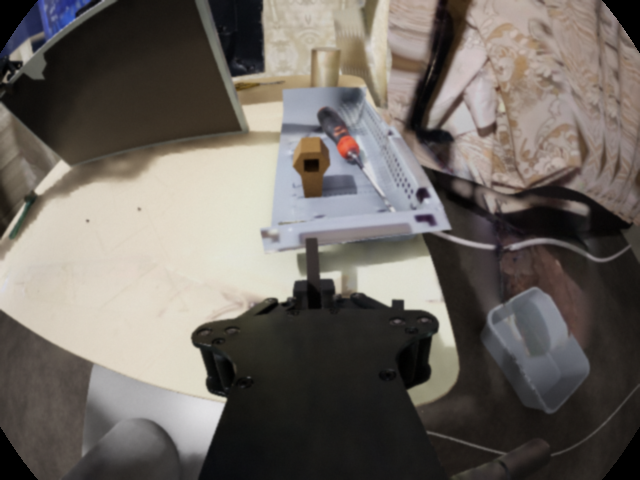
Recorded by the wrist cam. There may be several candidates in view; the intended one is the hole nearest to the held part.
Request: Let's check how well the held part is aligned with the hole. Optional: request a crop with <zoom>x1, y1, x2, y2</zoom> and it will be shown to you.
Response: <zoom>230, 120, 420, 310</zoom>
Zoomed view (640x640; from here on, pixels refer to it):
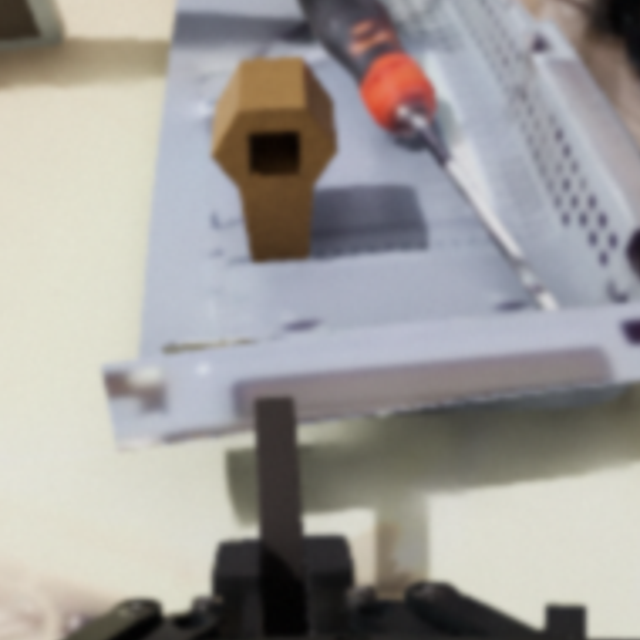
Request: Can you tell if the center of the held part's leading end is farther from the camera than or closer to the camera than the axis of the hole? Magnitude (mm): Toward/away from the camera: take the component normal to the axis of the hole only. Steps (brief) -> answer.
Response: Leading end at (275, 408), hole at (274, 154)
Gap along the axis ≈ 81.0 mm
Pushed straight in, it lands at (273, 167)
Its miss has a component of 12.6 px farther from the camera
Scale that way ≈ 3.11 px/mm
Offset = 12.6 / 3.11 = 4.1 mm
Final answer: farther, 4.1 mm
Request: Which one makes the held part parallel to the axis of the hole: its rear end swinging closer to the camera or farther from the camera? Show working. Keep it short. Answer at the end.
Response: Leading end at (275, 408)
30 mm back along its center line: (280, 552)
If it were straight, that would be at (276, 541)
The difference has a component of 13.2 px farther from the camera
At about 2.76 px/mm, that's 13.2 / 2.76 = 4.8 mm
Its rear end leans asin(4.8 / 30) = 9° that way, so its leading end points closer to the camera
Final answer: closer
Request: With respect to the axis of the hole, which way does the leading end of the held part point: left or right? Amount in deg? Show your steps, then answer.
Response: Leading end at (275, 408)
30 mm back along its center line: (280, 552)
If it were straight, that would be at (276, 541)
The difference has a component of 3.6 px right
At about 5.61 px/mm, that's 3.6 / 5.61 = 0.6 mm
Its rear end leans asin(0.6 / 30) = 1° that way, so its leading end points left
Final answer: left, 1°
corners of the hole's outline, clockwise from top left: (247, 133), (299, 131), (300, 175), (250, 177)
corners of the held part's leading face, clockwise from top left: (253, 397), (293, 395), (295, 417), (257, 419)
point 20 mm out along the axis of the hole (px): (274, 200)
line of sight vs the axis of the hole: 34°
